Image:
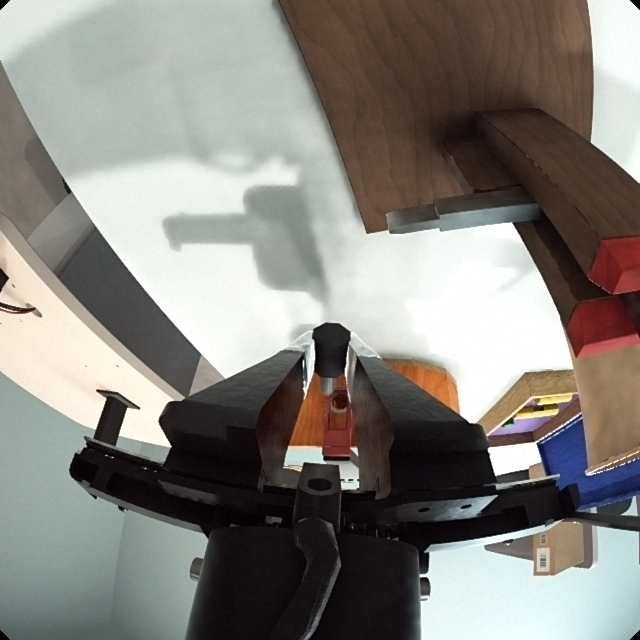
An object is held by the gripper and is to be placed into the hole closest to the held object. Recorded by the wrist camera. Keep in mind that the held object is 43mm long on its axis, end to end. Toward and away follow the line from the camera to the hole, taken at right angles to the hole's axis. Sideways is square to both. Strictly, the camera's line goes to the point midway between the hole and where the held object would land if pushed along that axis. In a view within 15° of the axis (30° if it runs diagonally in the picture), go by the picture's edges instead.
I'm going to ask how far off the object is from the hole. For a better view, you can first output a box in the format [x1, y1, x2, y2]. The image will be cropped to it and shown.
[260, 330, 390, 460]
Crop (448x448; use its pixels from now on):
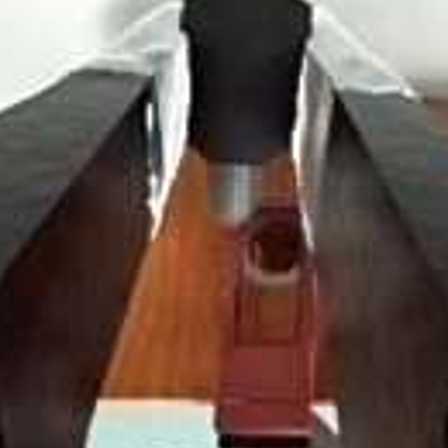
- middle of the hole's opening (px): [270, 275]
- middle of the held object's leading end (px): [231, 214]
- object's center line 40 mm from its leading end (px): [245, 28]
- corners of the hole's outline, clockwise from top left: [246, 212], [302, 210], [295, 342], [236, 342]
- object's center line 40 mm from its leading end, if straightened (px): [155, 81]
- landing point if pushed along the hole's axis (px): [261, 267]
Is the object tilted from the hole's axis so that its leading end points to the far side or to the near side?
near side
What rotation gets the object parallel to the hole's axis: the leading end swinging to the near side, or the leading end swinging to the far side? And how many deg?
far side, 3°
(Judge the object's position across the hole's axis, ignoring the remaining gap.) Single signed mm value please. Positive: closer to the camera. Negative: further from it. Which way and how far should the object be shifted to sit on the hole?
2
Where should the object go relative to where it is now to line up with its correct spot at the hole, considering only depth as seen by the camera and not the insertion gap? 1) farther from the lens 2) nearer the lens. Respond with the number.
2
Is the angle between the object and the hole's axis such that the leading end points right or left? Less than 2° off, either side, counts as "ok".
left
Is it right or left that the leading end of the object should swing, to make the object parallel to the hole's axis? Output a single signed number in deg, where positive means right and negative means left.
19
